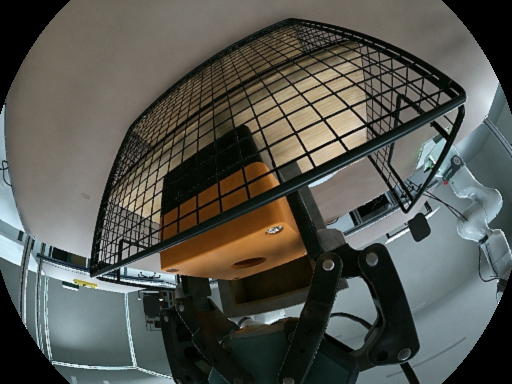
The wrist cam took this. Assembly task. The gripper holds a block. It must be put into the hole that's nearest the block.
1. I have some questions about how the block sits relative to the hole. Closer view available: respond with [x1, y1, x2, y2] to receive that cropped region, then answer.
[180, 130, 390, 340]
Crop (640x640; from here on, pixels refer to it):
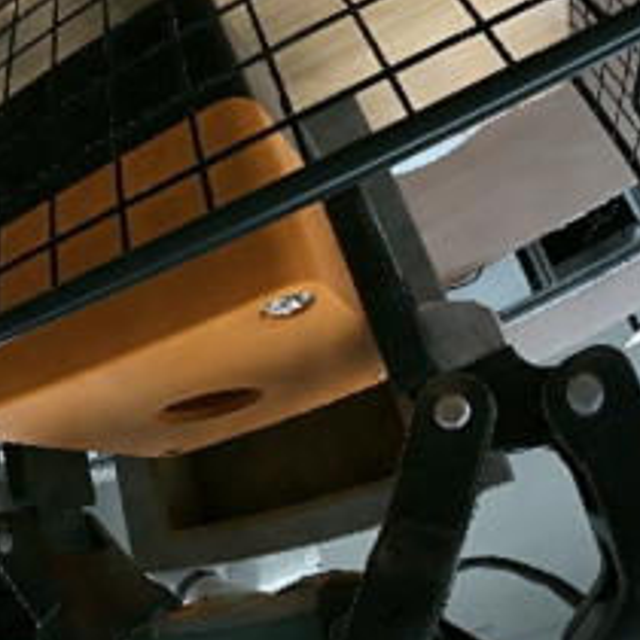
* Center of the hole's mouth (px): (256,395)
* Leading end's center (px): (249,309)
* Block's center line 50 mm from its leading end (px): (145,247)
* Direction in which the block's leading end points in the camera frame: [0.45, 0.42, 0.79]
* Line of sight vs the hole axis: 25 degrees
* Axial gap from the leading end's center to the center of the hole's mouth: 18 mm
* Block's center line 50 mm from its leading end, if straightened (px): (145,247)
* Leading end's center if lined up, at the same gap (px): (229,387)
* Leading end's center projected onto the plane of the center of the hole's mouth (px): (274,323)
